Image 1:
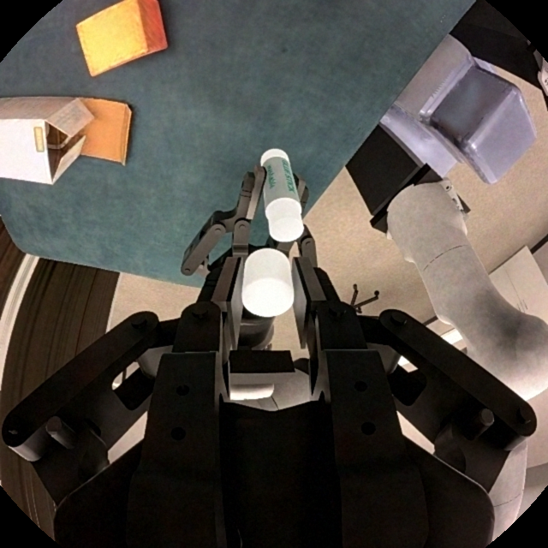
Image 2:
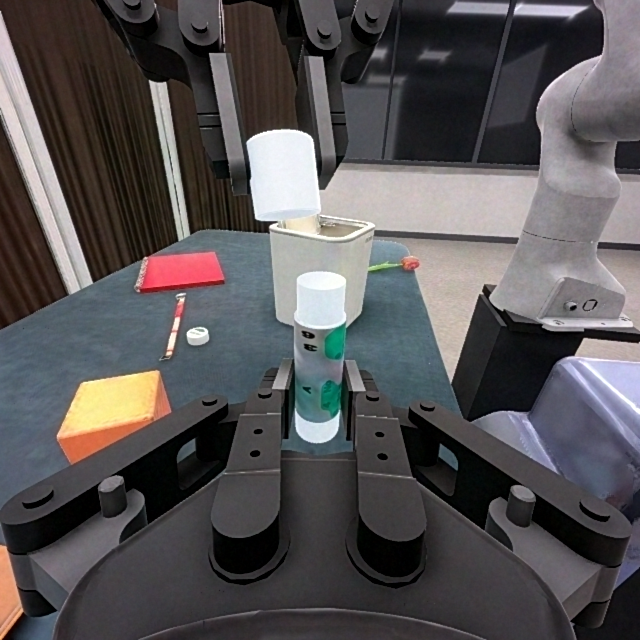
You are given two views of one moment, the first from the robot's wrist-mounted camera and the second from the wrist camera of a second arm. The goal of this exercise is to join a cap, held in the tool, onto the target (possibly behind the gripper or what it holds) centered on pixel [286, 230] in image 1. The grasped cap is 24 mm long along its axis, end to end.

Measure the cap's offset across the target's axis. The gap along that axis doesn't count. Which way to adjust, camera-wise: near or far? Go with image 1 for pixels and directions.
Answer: Far.
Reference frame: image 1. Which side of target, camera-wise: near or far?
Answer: Near.
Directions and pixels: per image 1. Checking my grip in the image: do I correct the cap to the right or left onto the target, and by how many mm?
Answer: Right, 13.1 mm
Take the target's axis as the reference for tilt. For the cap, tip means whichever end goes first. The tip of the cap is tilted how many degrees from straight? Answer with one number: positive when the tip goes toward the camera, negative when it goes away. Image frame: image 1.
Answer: -20°
